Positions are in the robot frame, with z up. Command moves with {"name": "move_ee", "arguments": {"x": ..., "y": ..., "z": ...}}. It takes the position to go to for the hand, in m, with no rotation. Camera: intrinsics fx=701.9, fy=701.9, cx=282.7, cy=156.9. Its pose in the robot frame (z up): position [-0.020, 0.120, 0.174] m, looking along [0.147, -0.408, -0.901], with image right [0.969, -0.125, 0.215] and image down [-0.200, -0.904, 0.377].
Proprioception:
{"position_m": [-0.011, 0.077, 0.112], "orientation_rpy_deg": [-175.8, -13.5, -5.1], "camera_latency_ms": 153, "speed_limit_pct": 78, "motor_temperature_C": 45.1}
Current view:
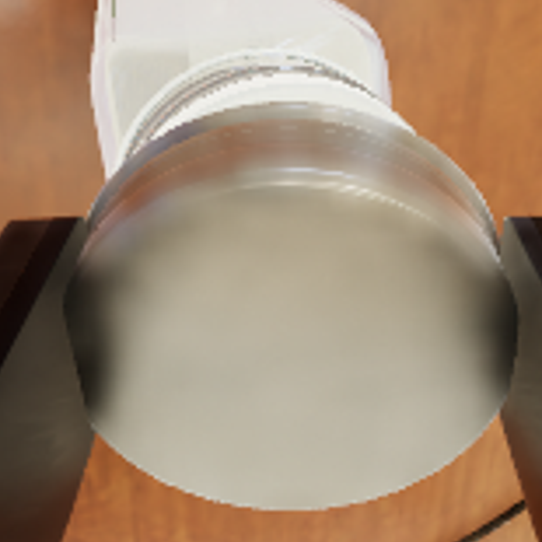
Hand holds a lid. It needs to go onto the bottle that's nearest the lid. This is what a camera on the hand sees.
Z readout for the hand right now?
0.112
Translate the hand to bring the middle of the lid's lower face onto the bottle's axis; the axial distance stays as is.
{"name": "move_ee", "arguments": {"x": -0.009, "y": 0.077, "z": 0.112}}
